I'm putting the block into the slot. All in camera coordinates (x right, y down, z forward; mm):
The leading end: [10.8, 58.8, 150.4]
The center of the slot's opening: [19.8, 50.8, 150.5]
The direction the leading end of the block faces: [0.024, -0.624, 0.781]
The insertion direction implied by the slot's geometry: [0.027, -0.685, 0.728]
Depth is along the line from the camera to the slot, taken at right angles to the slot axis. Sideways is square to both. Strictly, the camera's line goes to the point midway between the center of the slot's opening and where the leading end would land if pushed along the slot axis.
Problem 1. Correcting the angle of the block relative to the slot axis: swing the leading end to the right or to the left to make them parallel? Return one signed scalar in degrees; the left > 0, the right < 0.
-1
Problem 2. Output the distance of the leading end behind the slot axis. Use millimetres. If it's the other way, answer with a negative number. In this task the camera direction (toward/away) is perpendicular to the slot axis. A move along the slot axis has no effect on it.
4.9
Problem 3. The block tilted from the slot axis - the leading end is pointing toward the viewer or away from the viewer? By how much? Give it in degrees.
5° away
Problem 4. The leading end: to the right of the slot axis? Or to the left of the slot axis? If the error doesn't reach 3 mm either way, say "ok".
left
